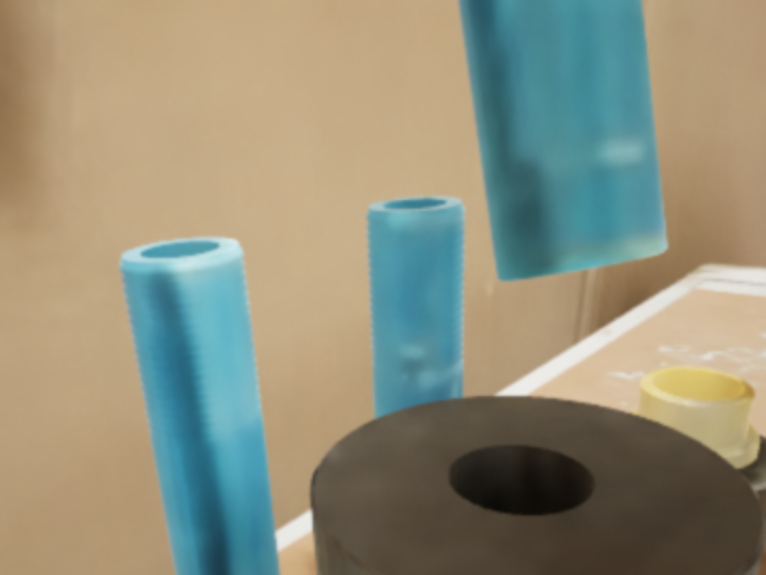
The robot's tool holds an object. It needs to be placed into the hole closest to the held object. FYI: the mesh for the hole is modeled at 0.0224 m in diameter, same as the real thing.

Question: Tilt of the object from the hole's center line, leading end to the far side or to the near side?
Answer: Near side
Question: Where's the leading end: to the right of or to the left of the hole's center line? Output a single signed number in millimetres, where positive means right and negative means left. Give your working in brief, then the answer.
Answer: Leading end at (579, 267), hole at (519, 477)
Gap along the axis ≈ 34.3 mm
Pushed straight in, it lands at (561, 486)
Its miss has a component of 42.9 px right
Scale that way ≈ 6.7 px/mm
Offset = 42.9 / 6.7 = 6.4 mm
Answer: 6.4
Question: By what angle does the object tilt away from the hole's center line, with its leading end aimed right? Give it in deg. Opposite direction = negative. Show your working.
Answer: Leading end at (579, 267)
30 mm back along its center line: (550, 34)
If it were straight, that would be at (598, 16)
The difference has a component of 47.6 px left
At about 8.67 px/mm, that's 47.6 / 8.67 = 5.5 mm
Its top leans asin(5.5 / 30) = 11° that way, so its leading end points right
Answer: 11
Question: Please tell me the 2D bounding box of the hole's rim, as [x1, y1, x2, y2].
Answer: [447, 445, 594, 515]
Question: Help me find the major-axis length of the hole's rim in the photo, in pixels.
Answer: 147 px
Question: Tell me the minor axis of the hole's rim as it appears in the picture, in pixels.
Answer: 69 px
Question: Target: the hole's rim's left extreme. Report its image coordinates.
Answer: (448, 470)
